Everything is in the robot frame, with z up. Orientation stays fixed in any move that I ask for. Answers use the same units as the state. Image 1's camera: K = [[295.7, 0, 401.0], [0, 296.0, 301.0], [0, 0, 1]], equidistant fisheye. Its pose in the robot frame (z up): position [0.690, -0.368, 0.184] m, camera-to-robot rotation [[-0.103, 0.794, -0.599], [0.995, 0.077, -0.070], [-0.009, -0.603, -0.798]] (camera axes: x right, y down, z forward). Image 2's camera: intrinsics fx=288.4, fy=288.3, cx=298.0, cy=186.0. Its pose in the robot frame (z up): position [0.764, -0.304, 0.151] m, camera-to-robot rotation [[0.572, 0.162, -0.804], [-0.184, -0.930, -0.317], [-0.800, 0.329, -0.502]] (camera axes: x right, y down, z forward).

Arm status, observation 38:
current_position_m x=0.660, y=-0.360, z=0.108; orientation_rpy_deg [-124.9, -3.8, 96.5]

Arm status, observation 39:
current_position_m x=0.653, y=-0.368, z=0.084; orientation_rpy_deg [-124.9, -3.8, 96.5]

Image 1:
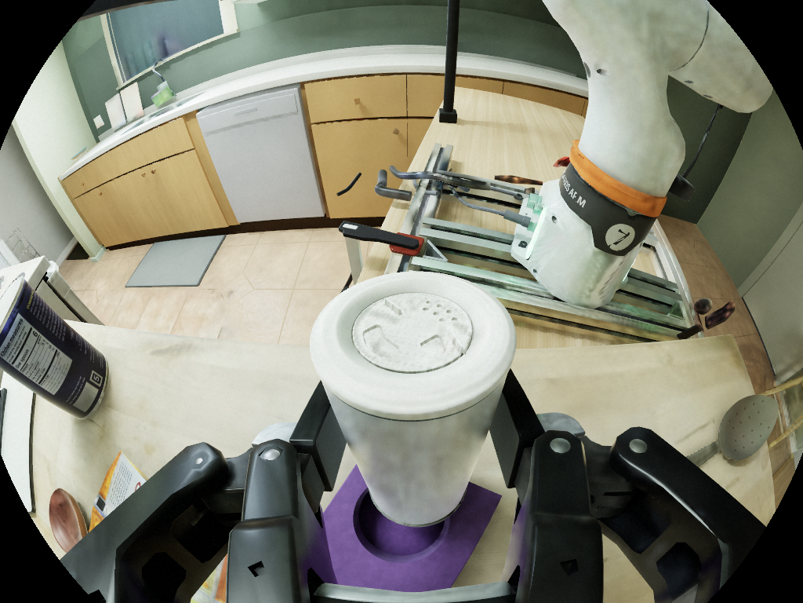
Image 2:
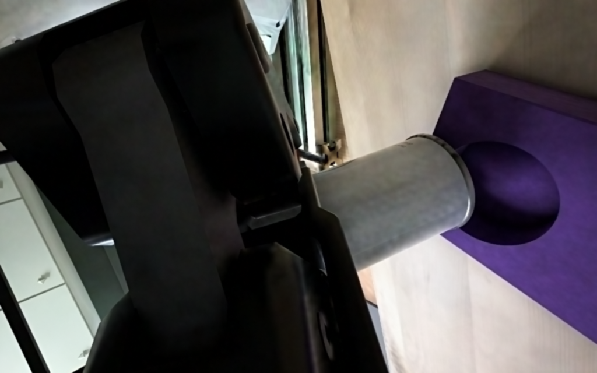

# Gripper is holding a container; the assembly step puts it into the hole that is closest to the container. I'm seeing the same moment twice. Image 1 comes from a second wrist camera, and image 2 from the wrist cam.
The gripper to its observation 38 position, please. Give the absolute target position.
x=0.660, y=-0.360, z=0.108
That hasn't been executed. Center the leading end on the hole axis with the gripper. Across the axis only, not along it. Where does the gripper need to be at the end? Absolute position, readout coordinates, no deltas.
x=0.676, y=-0.374, z=0.084
